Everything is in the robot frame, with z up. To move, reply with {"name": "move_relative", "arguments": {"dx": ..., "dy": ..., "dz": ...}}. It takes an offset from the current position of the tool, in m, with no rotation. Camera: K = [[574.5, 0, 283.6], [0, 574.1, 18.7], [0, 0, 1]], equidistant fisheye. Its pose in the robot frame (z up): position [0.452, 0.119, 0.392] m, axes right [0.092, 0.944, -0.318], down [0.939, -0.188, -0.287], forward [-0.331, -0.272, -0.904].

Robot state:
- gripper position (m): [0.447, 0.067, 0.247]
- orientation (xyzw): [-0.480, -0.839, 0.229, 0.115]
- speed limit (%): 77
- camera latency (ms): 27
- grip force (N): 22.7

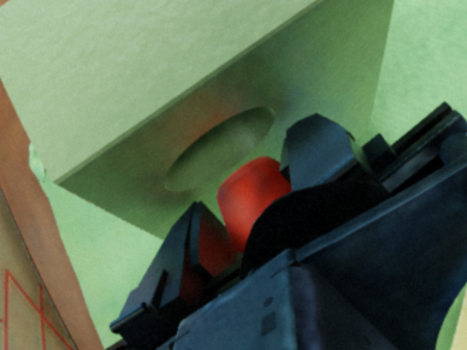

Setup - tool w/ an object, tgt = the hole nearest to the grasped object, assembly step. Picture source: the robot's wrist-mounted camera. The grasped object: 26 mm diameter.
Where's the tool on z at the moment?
0.247
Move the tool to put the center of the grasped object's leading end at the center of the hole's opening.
{"name": "move_relative", "arguments": {"dx": -0.004, "dy": 0.000, "dz": 0.009}}
